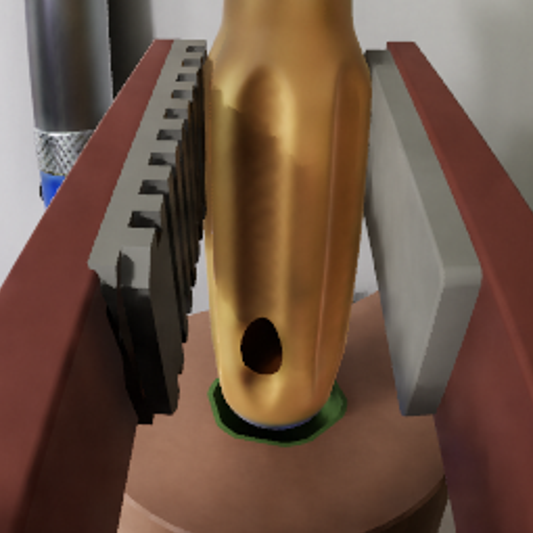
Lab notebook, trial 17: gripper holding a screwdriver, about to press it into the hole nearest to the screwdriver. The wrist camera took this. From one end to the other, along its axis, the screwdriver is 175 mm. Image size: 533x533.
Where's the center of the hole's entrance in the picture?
[277, 398]
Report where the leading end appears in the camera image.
[275, 405]
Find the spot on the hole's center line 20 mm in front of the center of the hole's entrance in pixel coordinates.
[278, 302]
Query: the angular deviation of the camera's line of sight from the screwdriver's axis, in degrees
45°
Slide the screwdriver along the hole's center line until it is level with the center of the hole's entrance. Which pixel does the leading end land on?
[275, 420]
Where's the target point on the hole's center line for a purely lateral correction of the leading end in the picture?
[277, 382]
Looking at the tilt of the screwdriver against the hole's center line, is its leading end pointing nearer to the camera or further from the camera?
further
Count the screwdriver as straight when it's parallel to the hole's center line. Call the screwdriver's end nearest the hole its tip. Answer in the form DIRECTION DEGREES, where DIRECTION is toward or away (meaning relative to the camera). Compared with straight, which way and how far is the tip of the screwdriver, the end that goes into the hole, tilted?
away 3
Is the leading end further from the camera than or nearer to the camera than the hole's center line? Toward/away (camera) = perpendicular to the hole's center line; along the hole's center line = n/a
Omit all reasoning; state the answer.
nearer
